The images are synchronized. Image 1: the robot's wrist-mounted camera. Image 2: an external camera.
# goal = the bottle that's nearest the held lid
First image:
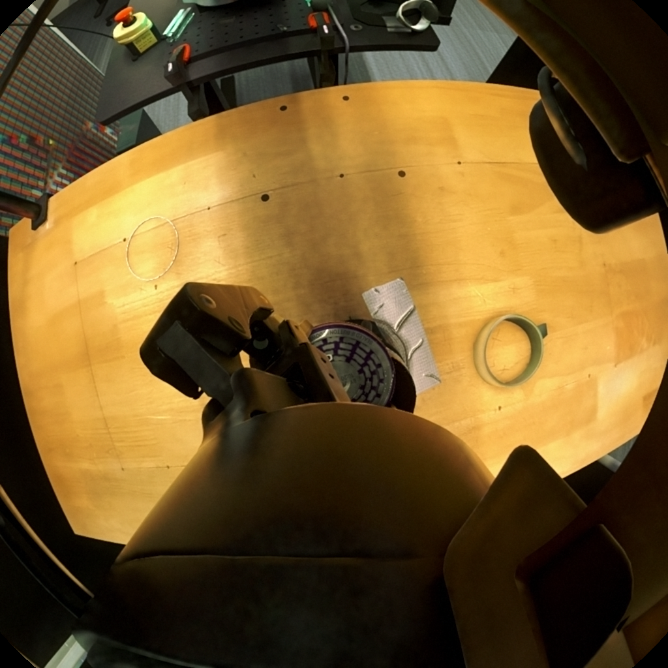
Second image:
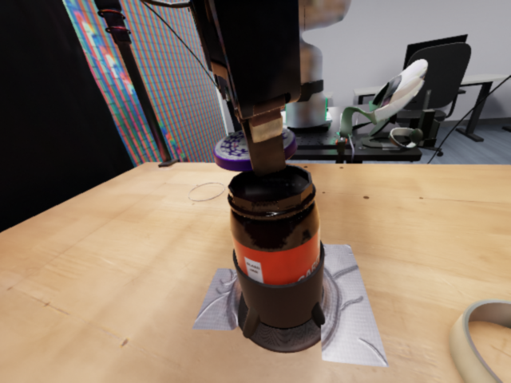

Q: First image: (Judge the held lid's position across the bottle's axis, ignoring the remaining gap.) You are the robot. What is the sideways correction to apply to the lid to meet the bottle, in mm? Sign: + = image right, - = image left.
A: +21.8 mm
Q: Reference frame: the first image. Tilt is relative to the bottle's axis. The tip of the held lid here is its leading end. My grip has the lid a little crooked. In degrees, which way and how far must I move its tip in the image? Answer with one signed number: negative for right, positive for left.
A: -2°
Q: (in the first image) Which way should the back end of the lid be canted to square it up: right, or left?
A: It should be canted left.
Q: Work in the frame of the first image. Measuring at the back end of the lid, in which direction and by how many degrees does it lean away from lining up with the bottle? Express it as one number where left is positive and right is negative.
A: -2°
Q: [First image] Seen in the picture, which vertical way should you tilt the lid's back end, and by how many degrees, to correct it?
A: Up, 6°
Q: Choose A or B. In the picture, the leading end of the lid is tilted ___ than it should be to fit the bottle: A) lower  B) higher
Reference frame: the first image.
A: B
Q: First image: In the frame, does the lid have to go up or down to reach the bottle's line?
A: It has to go down in the frame.
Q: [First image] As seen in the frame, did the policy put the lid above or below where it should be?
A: Above
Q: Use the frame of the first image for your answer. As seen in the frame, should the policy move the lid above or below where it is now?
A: Below
